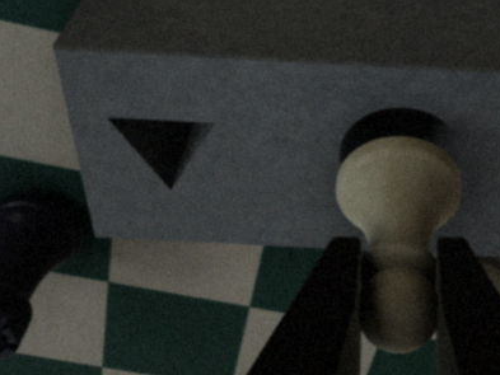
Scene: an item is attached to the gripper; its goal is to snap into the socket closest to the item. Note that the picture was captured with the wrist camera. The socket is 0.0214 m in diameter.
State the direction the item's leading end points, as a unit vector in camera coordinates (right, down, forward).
[0.01, -0.62, 0.78]

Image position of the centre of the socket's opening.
[400, 156]

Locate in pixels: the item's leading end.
[398, 180]

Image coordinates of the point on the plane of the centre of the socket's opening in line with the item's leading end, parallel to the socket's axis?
[399, 145]

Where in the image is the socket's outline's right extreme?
[460, 157]

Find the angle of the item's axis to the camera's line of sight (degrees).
43 deg

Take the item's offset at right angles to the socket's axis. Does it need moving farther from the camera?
Yes.

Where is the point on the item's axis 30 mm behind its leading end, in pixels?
[398, 329]

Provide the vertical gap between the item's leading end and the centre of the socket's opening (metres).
0.0094 m

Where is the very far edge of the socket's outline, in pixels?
[399, 201]

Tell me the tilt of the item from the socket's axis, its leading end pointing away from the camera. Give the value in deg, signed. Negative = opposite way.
-2
